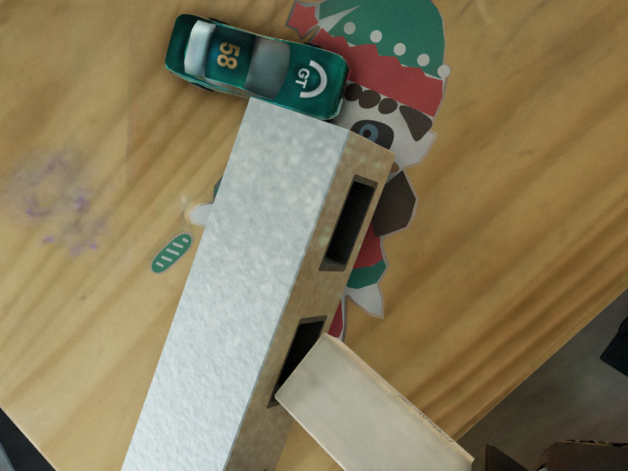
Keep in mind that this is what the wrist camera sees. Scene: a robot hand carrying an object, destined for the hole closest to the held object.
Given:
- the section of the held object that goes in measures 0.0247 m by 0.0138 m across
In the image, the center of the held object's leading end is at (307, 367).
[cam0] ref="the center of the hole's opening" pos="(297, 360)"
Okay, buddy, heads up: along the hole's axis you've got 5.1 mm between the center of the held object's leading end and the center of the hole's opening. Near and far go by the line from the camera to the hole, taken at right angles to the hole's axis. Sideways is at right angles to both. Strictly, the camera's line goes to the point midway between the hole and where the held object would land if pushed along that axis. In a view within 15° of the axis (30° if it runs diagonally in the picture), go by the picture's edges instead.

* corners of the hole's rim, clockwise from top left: (299, 324), (324, 320), (296, 394), (269, 403)
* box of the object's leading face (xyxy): [272, 331, 340, 400]
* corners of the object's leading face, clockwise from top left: (323, 331), (340, 339), (292, 400), (272, 396)
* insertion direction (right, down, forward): [-0.80, -0.36, 0.47]
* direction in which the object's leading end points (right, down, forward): [-0.67, -0.52, 0.52]
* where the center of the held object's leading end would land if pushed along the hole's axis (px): (294, 359)

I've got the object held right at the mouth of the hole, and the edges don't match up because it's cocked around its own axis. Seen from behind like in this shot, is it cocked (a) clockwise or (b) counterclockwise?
a

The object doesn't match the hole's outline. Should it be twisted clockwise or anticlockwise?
anticlockwise

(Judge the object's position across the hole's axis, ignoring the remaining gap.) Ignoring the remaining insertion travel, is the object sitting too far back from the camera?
No.

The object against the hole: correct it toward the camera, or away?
away

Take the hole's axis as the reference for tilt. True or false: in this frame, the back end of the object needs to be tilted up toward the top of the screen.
True

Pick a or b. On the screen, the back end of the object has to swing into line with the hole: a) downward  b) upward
b

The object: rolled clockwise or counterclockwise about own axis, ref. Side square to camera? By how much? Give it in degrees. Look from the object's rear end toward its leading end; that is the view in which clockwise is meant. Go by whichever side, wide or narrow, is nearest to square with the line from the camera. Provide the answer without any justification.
counterclockwise, 10°

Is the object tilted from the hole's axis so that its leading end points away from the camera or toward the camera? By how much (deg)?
away, 1°
